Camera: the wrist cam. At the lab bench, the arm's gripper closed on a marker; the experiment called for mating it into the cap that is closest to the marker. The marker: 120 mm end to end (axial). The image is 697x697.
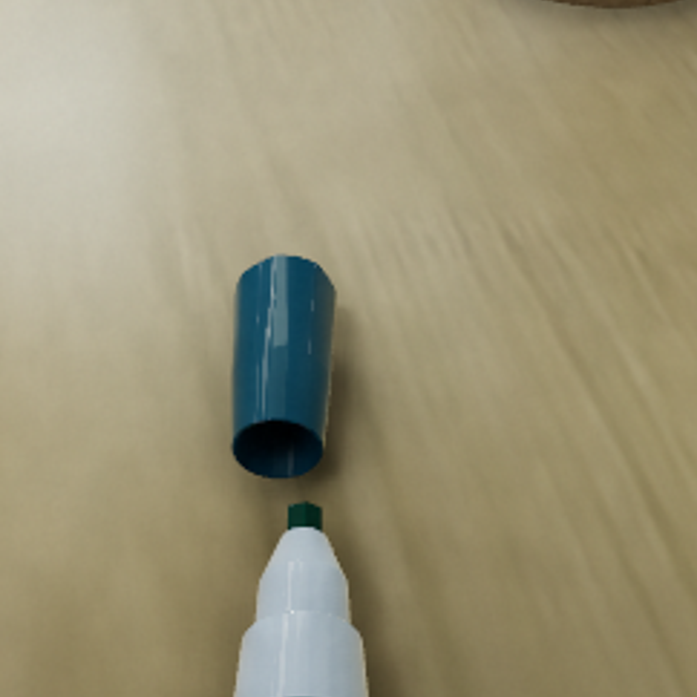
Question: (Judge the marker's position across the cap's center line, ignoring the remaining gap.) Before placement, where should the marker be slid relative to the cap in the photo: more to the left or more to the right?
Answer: It should be slid more to the left.
